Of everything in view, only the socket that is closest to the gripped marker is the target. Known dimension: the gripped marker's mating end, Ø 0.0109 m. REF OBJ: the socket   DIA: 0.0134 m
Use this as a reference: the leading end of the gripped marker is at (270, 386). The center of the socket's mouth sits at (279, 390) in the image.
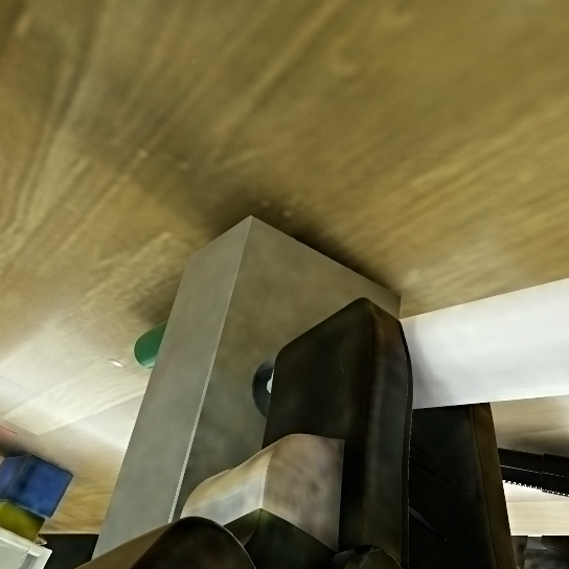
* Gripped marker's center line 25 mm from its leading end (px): (354, 372)
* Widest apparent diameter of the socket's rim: 66 px
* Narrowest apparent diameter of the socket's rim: 52 px
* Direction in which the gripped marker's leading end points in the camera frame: [-0.67, 0.28, 0.69]
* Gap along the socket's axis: 2.4 mm
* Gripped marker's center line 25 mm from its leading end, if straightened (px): (348, 363)
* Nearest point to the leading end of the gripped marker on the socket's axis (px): (285, 388)
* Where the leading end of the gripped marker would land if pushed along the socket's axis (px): (263, 388)
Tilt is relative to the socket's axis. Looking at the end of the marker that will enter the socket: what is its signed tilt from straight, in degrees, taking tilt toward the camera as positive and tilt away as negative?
2°
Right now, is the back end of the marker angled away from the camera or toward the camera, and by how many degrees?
Away from the camera, 2 degrees
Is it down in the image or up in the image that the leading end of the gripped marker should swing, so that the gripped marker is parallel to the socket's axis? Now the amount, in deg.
4° down
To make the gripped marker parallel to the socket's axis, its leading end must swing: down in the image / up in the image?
Down
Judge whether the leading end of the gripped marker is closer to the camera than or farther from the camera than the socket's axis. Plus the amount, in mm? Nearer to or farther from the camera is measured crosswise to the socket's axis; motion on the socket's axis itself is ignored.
3.8 mm closer
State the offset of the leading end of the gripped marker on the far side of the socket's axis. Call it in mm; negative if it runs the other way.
-3.8
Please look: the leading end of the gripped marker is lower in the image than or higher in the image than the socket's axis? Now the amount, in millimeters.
1.2 mm higher
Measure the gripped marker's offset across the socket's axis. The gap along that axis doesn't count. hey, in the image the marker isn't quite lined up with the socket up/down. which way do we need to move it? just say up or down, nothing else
down
